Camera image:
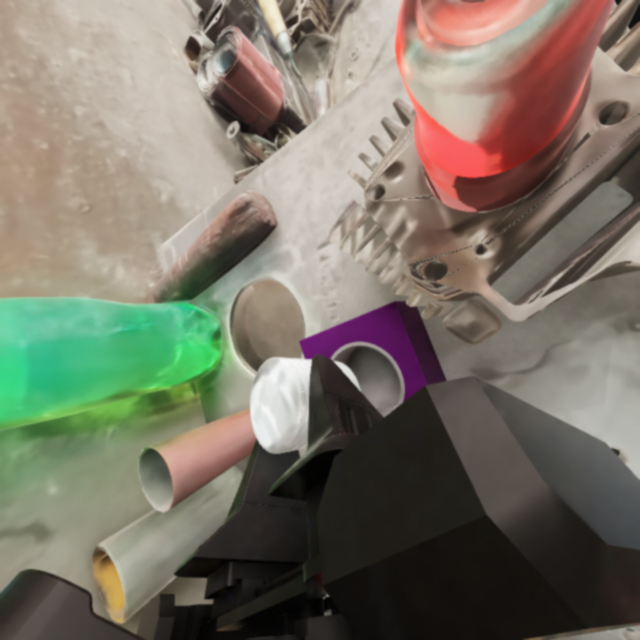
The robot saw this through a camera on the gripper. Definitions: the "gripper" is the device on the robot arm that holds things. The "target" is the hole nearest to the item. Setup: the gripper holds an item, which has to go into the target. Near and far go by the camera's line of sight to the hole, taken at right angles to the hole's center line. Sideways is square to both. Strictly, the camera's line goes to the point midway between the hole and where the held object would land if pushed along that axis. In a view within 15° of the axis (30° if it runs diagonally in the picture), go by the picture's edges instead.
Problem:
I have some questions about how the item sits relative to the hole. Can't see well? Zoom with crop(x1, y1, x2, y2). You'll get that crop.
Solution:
crop(250, 280, 460, 490)
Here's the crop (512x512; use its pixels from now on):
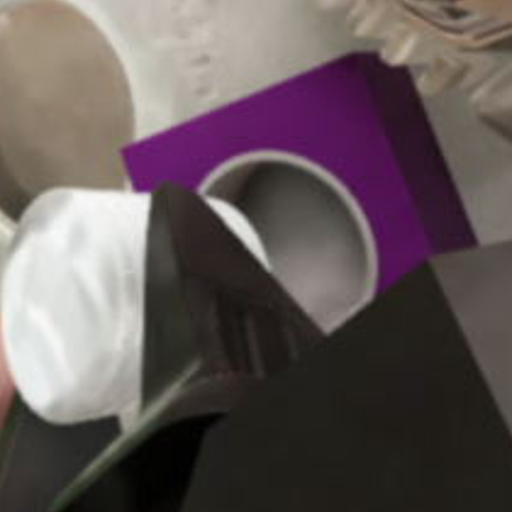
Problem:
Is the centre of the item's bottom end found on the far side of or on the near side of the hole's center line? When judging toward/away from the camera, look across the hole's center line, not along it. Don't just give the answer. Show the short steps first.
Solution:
Leading end at [202, 291], hole at [273, 253]
Gap along the axis ≈ 13.6 mm
Pushed straight in, it lands at [228, 276]
Its miss has a component of 50.2 px to the far side
Scale that way ≈ 3.49 px/mm
Offset = 50.2 / 3.49 = 14.4 mm
=> far side
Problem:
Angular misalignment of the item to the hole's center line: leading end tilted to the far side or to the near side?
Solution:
near side
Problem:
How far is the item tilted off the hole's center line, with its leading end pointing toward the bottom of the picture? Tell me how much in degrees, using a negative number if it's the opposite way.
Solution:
19
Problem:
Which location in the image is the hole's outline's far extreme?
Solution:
[206, 294]
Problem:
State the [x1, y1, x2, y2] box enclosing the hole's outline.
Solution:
[191, 160, 367, 347]
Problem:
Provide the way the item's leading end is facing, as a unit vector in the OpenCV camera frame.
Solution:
[0.74, 0.14, 0.66]
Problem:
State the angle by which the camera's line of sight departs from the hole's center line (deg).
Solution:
28
